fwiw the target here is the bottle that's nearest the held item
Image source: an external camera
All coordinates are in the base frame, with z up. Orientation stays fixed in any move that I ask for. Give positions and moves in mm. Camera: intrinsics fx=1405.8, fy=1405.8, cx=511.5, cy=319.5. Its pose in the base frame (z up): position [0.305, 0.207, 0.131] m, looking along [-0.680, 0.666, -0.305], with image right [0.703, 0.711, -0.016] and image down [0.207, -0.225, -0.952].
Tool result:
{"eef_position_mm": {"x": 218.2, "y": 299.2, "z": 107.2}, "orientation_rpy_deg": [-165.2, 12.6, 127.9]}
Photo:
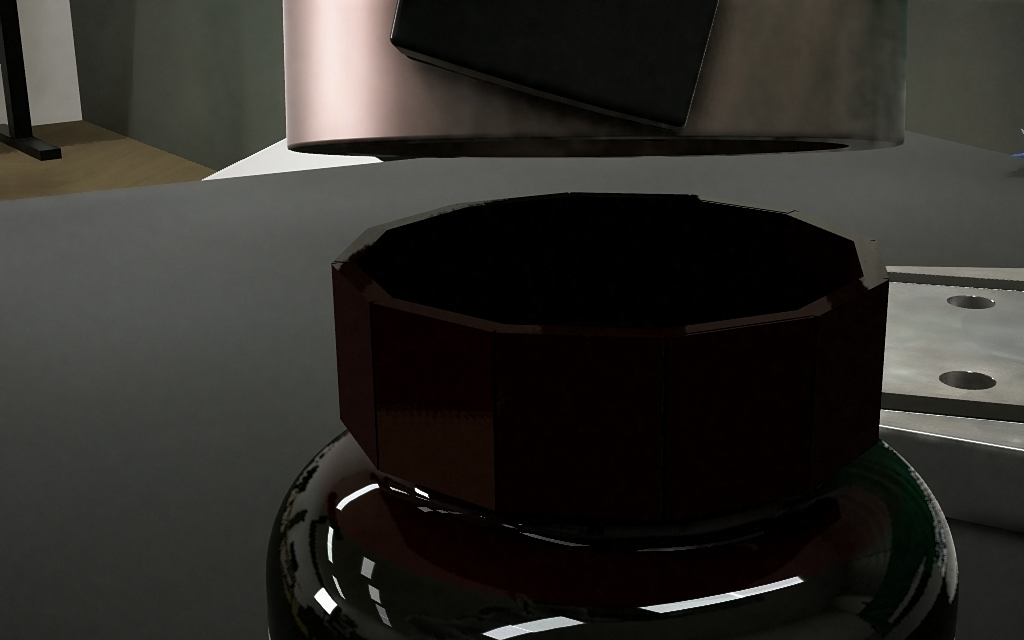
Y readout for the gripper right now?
299.2 mm
